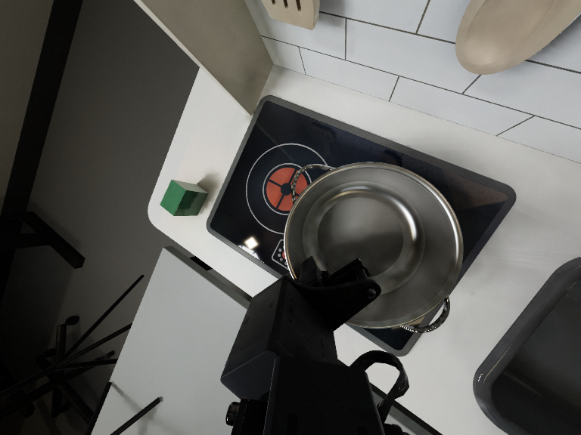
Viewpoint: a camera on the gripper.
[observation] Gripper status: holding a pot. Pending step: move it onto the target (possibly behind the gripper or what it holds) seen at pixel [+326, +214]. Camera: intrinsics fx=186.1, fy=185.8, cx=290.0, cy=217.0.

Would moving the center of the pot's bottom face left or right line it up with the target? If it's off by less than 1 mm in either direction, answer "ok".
Left
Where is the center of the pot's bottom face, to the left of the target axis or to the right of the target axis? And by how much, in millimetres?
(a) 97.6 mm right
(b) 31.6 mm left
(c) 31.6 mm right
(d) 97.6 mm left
c
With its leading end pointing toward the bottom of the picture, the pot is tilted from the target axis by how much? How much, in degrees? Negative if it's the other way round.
0.7
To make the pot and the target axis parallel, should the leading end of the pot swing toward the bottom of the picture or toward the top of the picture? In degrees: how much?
0.7° up
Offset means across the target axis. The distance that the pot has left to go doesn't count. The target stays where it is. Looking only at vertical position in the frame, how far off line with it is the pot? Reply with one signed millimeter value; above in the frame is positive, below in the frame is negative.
-23.0 mm
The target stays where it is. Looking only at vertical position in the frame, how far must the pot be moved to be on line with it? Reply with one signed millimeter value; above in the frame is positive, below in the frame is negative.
+23.0 mm
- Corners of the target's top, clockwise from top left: [265, 98], [510, 195], [400, 353], [208, 226]
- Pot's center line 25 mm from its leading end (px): [359, 240]
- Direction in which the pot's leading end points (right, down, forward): [0.28, 0.00, 0.96]
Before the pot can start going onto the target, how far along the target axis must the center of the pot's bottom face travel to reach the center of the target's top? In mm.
Can't tell exactly when looking along the axis: about 0 to 20 mm. A look from the side would settle it.
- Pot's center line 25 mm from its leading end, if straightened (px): [359, 240]
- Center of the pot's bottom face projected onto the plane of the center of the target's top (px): [356, 236]
